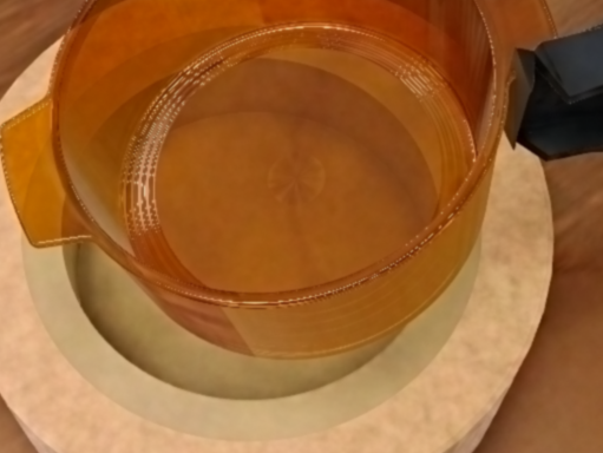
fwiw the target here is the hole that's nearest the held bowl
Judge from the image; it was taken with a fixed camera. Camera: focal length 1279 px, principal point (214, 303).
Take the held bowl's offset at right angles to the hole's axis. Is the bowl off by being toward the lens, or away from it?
Away from the lens, 1 mm.
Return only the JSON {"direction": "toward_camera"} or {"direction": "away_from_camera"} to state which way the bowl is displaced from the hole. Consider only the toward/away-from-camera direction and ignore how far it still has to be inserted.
{"direction": "away_from_camera"}
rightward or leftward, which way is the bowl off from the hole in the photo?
rightward
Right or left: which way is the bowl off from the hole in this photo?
It's off to the right.
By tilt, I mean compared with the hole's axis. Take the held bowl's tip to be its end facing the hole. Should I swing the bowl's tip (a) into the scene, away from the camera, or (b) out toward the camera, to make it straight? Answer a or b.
b
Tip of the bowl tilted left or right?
Right
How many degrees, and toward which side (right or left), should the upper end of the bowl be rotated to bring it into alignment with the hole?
7.9° to the right
